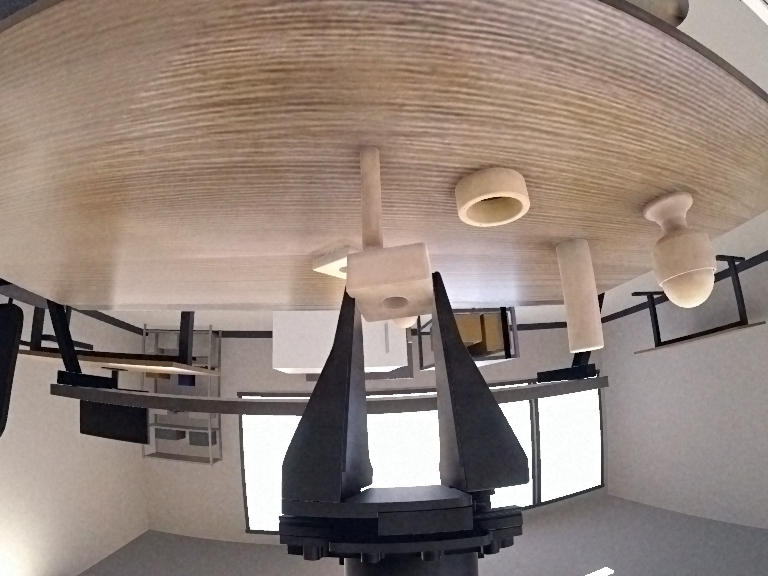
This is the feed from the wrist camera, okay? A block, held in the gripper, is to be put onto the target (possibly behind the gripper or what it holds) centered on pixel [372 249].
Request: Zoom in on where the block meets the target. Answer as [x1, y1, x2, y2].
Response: [310, 180, 460, 330]
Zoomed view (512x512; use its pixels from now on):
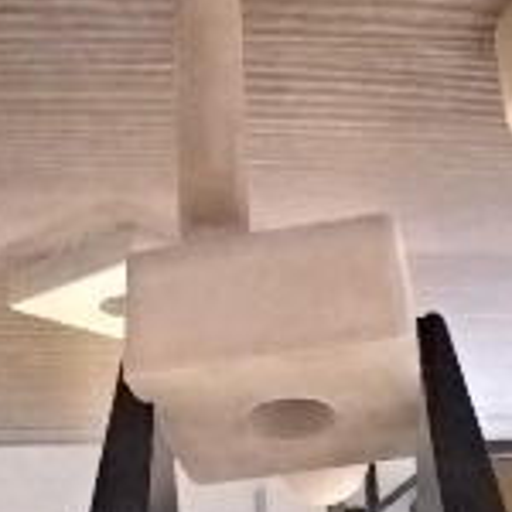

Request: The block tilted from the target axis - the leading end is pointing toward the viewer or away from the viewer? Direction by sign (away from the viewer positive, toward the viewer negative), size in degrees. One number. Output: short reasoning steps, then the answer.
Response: If it were straight, the block would be seen about 71° from end-on
It's seen about 57° from end-on
Its tail end leans 71 - 57 = 14° toward the viewer, so its leading end points away from the viewer
So: 14

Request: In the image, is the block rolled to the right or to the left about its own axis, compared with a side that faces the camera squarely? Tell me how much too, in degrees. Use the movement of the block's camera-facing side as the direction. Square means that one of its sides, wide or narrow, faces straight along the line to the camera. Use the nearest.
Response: 10° left

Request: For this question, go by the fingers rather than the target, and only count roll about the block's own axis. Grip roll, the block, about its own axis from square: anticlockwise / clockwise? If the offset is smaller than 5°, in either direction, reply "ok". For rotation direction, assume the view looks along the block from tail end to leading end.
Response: Anticlockwise

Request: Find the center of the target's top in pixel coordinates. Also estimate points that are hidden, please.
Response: (214, 237)

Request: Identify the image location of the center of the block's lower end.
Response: (283, 300)

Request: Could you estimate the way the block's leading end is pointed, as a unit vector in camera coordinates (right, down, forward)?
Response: [-0.04, -0.87, 0.50]

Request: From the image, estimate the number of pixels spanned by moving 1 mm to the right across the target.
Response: 8.3

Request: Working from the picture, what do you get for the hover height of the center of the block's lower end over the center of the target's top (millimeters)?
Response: 9.3

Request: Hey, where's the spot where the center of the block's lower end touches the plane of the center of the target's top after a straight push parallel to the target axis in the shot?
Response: (278, 226)
